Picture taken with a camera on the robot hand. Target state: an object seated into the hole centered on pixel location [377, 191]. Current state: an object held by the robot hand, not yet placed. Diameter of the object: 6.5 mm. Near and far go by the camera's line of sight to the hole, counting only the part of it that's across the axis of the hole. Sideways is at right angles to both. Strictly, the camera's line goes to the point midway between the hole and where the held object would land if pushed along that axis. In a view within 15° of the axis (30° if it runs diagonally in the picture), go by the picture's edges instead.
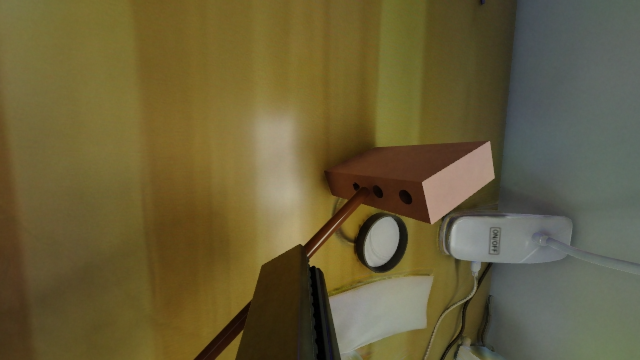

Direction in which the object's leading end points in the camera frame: [0.68, -0.61, 0.41]
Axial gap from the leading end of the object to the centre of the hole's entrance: 2 mm
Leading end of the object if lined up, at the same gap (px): [375, 192]
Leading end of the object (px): [366, 190]
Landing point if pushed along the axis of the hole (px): [368, 189]
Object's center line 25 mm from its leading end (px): [337, 219]
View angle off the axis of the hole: 56°
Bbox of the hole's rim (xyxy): [372, 185, 383, 198]

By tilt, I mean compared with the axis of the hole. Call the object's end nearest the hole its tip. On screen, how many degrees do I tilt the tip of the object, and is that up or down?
15°, down

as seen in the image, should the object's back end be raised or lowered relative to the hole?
it should be raised.

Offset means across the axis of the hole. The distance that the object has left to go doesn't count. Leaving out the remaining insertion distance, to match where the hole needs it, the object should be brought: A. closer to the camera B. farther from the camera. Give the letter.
A

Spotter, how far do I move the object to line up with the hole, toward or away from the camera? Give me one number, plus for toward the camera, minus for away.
+7 mm
